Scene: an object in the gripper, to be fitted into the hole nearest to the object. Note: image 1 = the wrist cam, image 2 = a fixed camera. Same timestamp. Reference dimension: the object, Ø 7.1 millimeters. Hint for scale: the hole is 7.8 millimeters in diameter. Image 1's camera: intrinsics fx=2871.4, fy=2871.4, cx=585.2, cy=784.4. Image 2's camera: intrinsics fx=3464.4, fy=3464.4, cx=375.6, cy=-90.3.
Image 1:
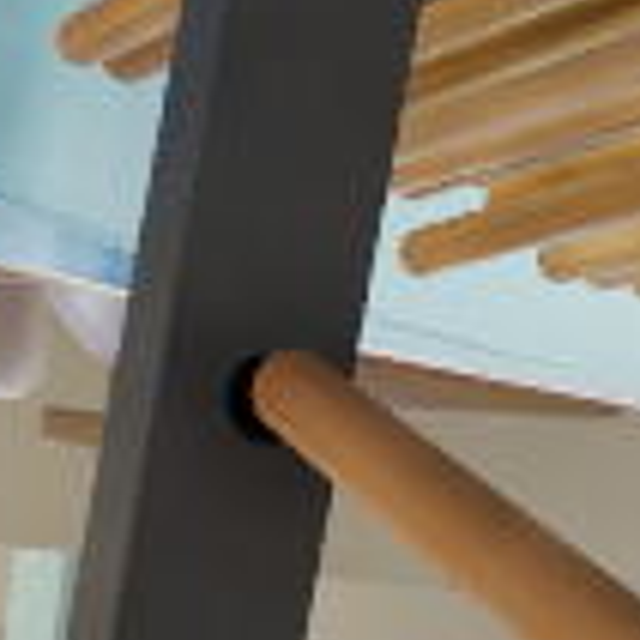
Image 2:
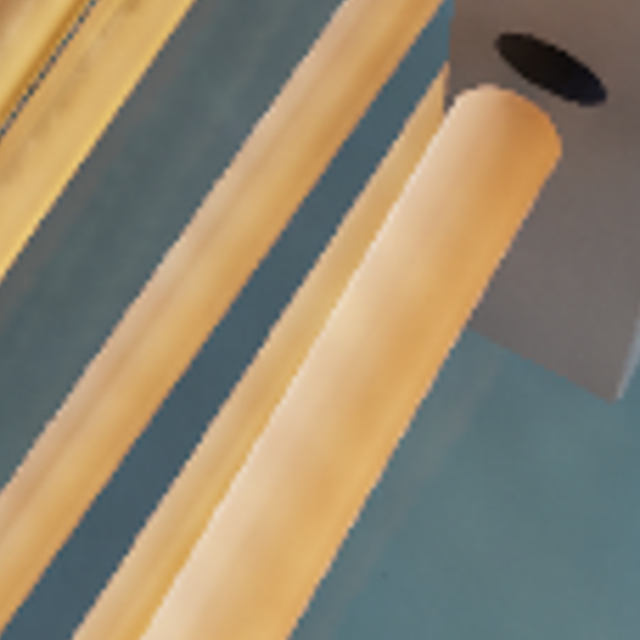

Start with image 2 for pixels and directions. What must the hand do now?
Swing the object's tail end 13 degrees away from the viewer, pivoting on its leading end. Shift the object 0.5 mm to the right and 0.7 mm toward the viewer. Then guide it straight in.
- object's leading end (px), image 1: [292, 390]
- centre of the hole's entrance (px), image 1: [270, 398]
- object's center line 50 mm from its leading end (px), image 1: [448, 515]
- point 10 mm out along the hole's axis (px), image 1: [304, 393]
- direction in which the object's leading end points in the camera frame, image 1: [-0.31, -0.30, 0.90]
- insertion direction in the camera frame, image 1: [-0.38, -0.08, 0.92]
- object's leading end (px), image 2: [511, 122]
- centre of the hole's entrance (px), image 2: [551, 69]
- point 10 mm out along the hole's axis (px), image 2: [475, 203]
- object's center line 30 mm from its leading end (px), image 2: [290, 507]
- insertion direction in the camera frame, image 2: [0.48, -0.80, 0.37]
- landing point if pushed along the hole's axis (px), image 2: [541, 68]
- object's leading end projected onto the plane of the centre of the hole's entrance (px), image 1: [278, 392]
